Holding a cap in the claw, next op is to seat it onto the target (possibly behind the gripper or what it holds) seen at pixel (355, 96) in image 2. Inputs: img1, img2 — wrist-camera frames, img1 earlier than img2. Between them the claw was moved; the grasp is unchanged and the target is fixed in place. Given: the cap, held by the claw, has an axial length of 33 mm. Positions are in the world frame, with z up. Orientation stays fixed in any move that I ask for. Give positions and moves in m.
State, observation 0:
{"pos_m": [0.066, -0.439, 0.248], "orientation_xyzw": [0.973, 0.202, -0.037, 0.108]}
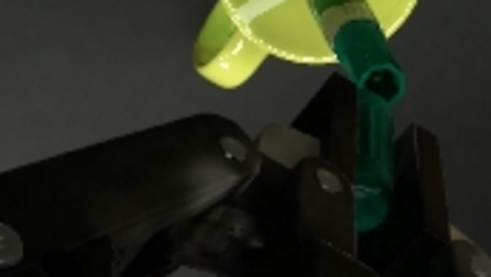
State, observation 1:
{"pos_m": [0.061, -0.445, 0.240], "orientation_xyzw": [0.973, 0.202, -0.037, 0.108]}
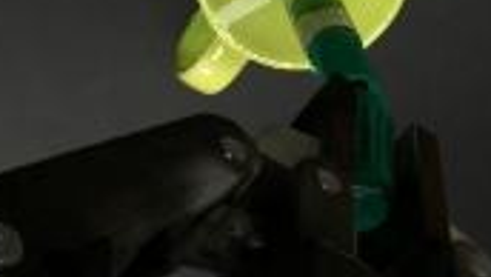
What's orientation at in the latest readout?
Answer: [0.973, 0.202, -0.037, 0.108]
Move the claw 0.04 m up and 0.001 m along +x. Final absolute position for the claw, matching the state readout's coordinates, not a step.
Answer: [0.062, -0.445, 0.280]
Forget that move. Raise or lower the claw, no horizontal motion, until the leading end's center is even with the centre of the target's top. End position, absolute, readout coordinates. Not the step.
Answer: [0.061, -0.445, 0.222]
